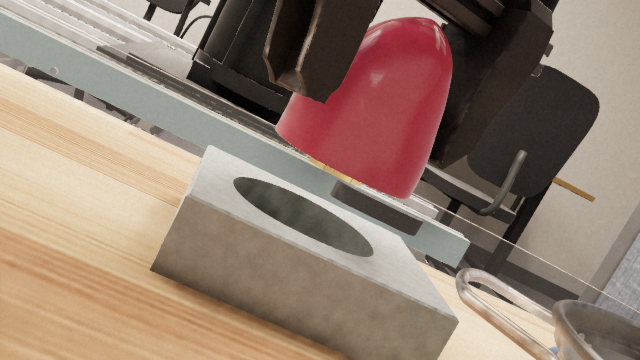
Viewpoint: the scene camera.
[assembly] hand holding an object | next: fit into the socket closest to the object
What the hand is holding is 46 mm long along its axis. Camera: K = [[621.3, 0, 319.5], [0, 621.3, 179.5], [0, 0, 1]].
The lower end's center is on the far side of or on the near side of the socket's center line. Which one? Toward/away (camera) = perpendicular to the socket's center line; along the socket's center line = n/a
far side
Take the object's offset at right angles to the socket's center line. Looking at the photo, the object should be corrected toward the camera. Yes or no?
Yes
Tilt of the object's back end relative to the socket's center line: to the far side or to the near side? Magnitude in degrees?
1 degree to the near side
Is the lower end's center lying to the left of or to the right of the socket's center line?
right
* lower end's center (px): (342, 162)
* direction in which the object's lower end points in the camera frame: [-0.46, 0.87, 0.17]
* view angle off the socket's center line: 77 degrees
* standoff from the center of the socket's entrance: 16.8 mm
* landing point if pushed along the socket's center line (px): (314, 214)
